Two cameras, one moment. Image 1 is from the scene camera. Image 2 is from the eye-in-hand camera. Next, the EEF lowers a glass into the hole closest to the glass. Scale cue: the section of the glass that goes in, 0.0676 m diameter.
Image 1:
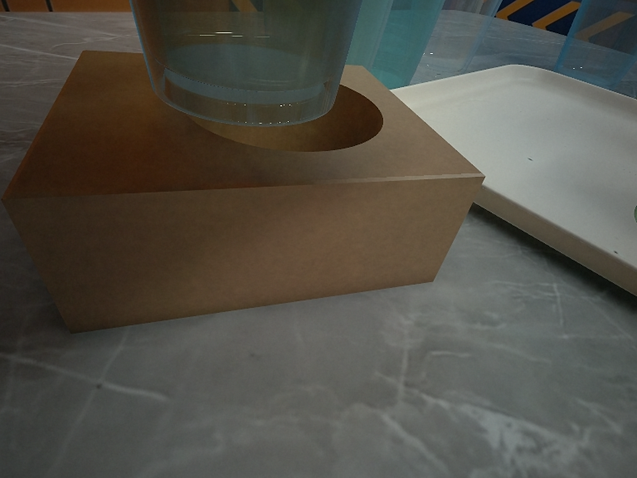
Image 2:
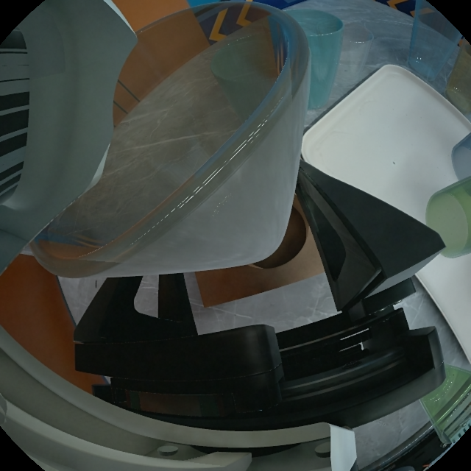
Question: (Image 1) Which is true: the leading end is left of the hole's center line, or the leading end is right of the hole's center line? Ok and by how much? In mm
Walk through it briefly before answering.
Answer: Leading end at [247, 91], hole at [285, 103]
Gap along the axis ≈ 2.4 mm
Pushed straight in, it lands at [247, 98]
Its miss has a component of 38.4 px left
Scale that way ≈ 2.92 px/mm
Offset = 38.4 / 2.92 = 13.2 mm
Answer: Left, 13.2 mm

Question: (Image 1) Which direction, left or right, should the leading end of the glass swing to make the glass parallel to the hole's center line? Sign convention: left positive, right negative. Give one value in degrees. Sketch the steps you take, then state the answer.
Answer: Leading end at [247, 91]
20 mm back along its center line: [248, 25]
If it were straight, that would be at [248, 25]
The difference has a component of 0.6 px right
At about 3.35 px/mm, that's 0.6 / 3.35 = 0.2 mm
Its top leans asin(0.2 / 20) = 1° that way, so its leading end points left
Answer: -1

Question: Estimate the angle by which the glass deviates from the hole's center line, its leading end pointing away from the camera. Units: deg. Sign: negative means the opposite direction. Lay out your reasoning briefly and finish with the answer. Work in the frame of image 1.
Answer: If it were straight, the glass would be seen about 70° from end-on
It's seen about 71° from end-on
Its top leans 71 - 70 = 1° farther from the camera, so its leading end points closer to the camera
Answer: -1
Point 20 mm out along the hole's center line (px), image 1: [290, 39]
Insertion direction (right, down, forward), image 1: [-0.13, 0.75, 0.65]
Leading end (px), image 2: [248, 225]
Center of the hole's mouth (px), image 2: [265, 224]
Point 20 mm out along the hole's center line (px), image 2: [260, 218]
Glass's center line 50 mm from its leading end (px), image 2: [229, 205]
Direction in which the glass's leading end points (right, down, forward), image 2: [0.27, 0.19, 0.94]
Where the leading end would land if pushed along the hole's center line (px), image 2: [248, 226]

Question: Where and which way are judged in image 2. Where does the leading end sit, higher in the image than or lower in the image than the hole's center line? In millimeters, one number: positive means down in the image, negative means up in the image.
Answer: +0.6
